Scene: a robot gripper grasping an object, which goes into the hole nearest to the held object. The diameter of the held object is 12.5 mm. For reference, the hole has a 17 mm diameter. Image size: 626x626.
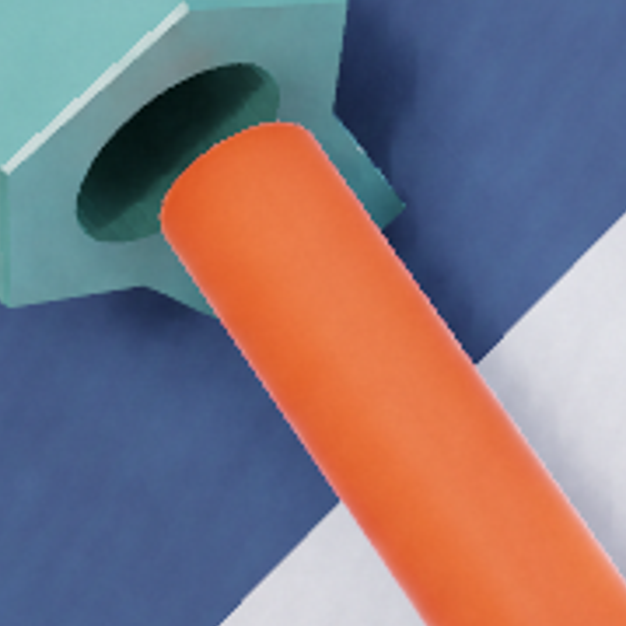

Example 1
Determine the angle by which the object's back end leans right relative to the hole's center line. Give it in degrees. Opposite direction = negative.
-5
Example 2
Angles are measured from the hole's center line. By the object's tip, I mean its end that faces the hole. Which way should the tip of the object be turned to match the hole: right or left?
Left
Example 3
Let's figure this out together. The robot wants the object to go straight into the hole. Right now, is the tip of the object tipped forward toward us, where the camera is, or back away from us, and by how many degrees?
Forward toward us, 3 degrees.
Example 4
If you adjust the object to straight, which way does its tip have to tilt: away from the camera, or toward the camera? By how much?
Away from the camera, 3 degrees
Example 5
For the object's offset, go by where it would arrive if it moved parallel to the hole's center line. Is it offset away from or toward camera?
Away
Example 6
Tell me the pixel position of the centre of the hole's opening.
[179, 154]
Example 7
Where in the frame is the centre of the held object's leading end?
[231, 174]
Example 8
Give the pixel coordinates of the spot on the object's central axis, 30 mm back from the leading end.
[464, 515]
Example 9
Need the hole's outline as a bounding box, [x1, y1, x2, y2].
[76, 63, 279, 242]
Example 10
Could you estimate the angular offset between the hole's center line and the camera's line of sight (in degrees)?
62°
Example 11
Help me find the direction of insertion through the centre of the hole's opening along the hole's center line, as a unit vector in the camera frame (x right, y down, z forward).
[-0.60, -0.65, 0.46]
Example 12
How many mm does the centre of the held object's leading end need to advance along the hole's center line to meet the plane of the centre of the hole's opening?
1.8 mm
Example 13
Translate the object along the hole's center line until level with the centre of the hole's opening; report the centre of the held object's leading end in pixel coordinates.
[216, 156]
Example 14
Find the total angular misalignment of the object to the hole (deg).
6°
